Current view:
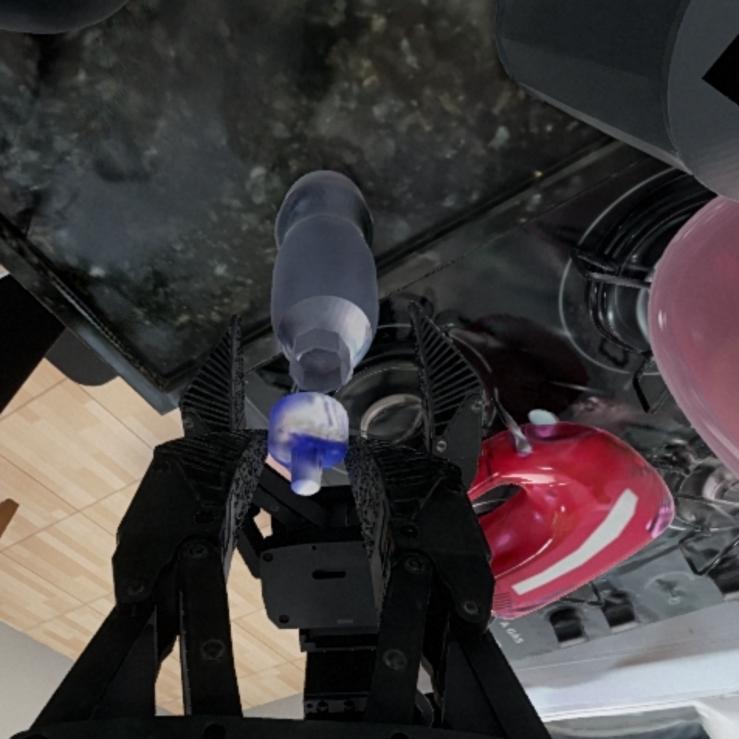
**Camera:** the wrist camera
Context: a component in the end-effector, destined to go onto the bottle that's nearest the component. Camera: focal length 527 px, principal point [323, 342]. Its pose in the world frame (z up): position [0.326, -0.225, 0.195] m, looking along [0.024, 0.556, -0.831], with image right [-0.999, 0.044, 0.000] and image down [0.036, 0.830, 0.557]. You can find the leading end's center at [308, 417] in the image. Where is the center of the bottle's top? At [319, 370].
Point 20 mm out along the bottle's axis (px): [319, 403]
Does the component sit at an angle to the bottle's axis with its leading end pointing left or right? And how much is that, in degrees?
Right, 1°
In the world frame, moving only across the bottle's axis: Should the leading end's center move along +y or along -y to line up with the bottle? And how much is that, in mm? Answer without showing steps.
-y, 11.2 mm
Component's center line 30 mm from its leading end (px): [305, 485]
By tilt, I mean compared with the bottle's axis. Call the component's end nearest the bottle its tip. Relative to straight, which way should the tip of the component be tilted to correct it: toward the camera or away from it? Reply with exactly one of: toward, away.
away
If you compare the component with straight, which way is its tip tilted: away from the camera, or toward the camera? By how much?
Toward the camera, 8 degrees
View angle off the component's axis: 50°
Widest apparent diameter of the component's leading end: 78 px
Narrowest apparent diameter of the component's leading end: 51 px
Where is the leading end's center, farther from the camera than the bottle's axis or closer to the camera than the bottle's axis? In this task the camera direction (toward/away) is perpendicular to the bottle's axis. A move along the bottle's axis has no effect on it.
Farther
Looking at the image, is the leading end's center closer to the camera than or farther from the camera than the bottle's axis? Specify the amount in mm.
Farther, 11.5 mm
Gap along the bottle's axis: 15.0 mm
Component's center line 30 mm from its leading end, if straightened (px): [306, 477]
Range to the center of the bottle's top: 20.9 cm
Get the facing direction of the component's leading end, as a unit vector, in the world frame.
[-0.02, -0.14, -0.99]
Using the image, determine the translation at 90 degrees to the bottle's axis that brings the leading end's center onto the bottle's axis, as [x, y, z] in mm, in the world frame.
[-4.6, -11.2, 0.0]
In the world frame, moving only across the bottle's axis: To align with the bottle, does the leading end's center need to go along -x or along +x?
-x
